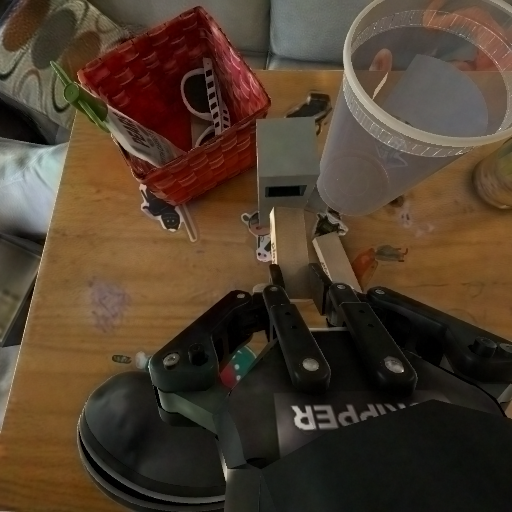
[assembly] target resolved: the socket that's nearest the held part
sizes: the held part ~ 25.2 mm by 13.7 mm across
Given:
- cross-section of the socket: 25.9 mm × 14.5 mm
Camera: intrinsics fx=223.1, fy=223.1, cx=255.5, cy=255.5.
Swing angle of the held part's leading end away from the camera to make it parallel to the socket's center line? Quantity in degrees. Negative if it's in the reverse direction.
-8

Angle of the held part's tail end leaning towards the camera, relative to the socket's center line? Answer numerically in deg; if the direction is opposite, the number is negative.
8

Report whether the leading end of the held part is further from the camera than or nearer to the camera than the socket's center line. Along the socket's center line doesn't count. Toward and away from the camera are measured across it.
further

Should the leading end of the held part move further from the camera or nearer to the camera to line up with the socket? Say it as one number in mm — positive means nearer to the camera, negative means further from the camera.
15.4

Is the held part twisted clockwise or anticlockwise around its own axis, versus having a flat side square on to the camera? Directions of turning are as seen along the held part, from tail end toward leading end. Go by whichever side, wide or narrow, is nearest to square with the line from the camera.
clockwise

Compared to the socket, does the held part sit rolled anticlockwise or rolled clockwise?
clockwise

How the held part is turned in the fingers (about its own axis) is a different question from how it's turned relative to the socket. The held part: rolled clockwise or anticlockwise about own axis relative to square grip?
clockwise
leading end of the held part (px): (286, 211)
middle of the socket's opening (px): (285, 191)
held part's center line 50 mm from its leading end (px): (290, 268)
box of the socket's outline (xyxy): [268, 186, 303, 196]
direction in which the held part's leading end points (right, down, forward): [-0.02, -0.94, 0.34]
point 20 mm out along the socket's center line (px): (286, 215)
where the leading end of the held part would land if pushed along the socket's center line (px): (285, 200)
